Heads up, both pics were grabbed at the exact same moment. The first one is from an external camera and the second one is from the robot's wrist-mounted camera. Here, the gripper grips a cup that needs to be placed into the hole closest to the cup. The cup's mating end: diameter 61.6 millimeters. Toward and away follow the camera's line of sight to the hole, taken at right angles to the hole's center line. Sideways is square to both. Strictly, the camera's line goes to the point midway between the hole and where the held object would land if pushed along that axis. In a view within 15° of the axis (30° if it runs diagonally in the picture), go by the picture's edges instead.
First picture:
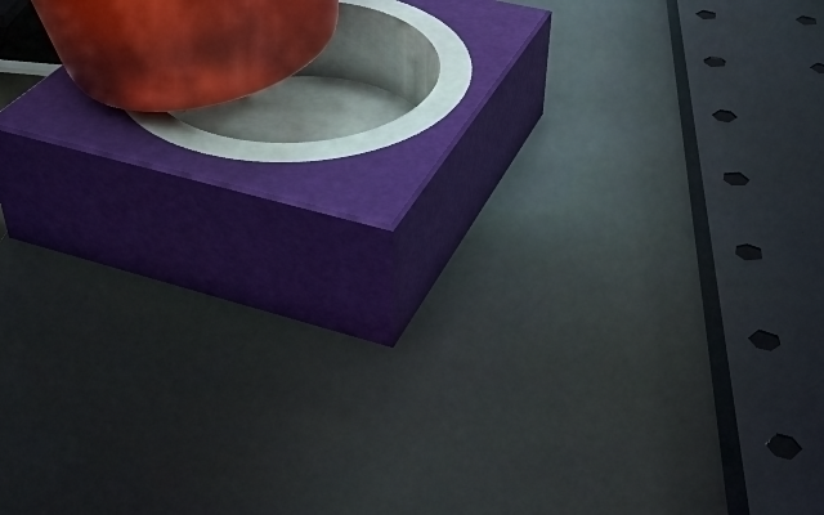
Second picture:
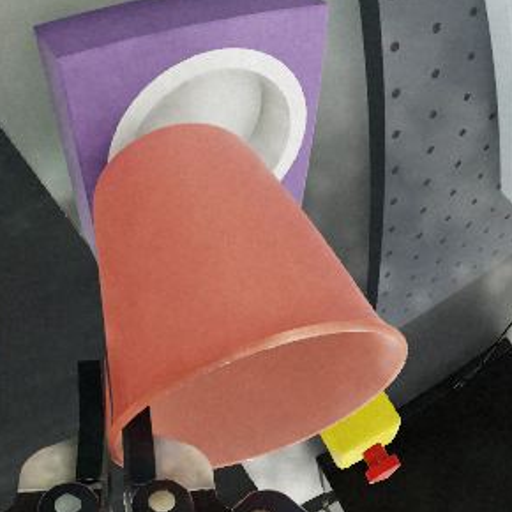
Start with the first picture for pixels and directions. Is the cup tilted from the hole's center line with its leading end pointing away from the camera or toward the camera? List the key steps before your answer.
If it were straight, the cup would be seen about 63° from end-on
It's seen about 65° from end-on
Its tail end leans 65 - 63 = 2° away from the camera, so its leading end points toward the camera
So: Toward
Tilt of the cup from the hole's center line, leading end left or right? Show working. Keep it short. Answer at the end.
Leading end at [206, 45]
10 mm back along its center line: [195, 2]
If it were straight, that would be at [202, 1]
The difference has a component of 7.2 px left
At about 4.93 px/mm, that's 7.2 / 4.93 = 1.5 mm
Its tail end leans asin(1.5 / 10) = 9° that way, so its leading end points right
So: Right
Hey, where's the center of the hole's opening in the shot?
[294, 64]
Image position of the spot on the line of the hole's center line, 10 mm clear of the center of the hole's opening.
[292, 21]
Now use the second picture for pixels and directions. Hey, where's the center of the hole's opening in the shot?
[213, 150]
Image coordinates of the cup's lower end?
[176, 188]
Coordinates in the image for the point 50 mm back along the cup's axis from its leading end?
[225, 309]
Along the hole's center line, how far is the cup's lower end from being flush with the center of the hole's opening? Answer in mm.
4.6 mm
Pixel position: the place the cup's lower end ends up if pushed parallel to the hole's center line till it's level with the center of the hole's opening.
[170, 180]
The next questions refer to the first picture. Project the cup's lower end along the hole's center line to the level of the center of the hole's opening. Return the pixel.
[208, 65]
